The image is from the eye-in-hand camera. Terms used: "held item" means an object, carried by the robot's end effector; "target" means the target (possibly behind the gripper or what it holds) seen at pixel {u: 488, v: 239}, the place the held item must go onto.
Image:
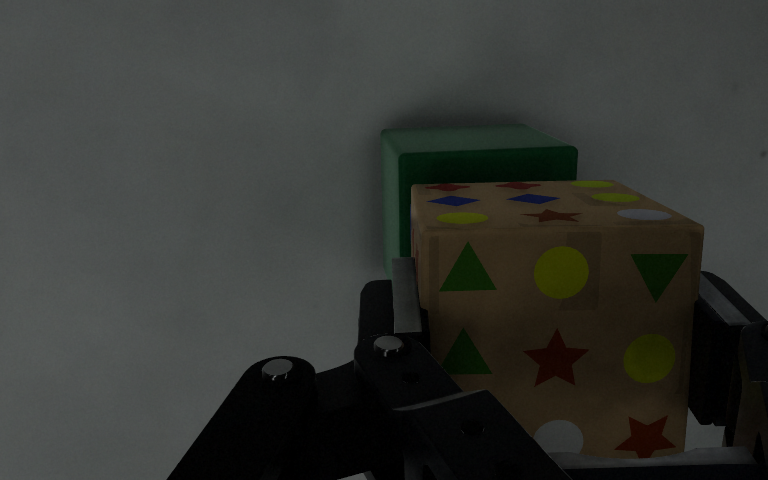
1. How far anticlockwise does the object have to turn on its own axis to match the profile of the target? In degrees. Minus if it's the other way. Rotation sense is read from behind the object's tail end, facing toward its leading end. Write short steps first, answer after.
Across its leading end, its midline runs from [411, 280] to [608, 277]
Matched to the target, that would run from [411, 281] to [608, 276]
So it's rolled about 1° clockwise
Answer: +1
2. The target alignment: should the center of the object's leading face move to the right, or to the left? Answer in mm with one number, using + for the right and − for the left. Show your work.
Leading end at [509, 279], target at [488, 239]
Gap along the axis ≈ 9.4 mm
Pushed straight on, it lands at [500, 267]
Its miss has a component of 12.7 px to the right
Scale that way ≈ 3.47 px/mm
Offset = 12.7 / 3.47 = 3.7 mm
Answer: -3.7
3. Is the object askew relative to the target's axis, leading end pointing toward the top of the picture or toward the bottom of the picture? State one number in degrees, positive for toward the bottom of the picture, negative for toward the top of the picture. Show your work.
Leading end at [509, 279]
50 mm back along its center line: [553, 352]
If it were straight, that would be at [578, 364]
The difference has a component of 12.3 px toward the top of the picture
At about 4.49 px/mm, that's 12.3 / 4.49 = 2.7 mm
Its tail end leans asin(2.7 / 50) = 3° that way, so its leading end points toward the bottom of the picture
Answer: +3
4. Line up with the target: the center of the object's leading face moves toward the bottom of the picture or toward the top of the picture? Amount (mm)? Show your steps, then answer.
Leading end at [509, 279], target at [488, 239]
Gap along the axis ≈ 9.4 mm
Pushed straight on, it lands at [500, 267]
Its miss has a component of 28.7 px toward the bottom of the picture
Scale that way ≈ 3.38 px/mm
Offset = 28.7 / 3.38 = 8.5 mm
Answer: 8.5 mm up
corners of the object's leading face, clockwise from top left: [410, 182], [614, 178], [602, 370], [411, 373]
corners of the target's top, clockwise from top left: [399, 154], [580, 146], [570, 316], [401, 327]
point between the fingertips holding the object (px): [525, 290]
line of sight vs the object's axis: 20 deg
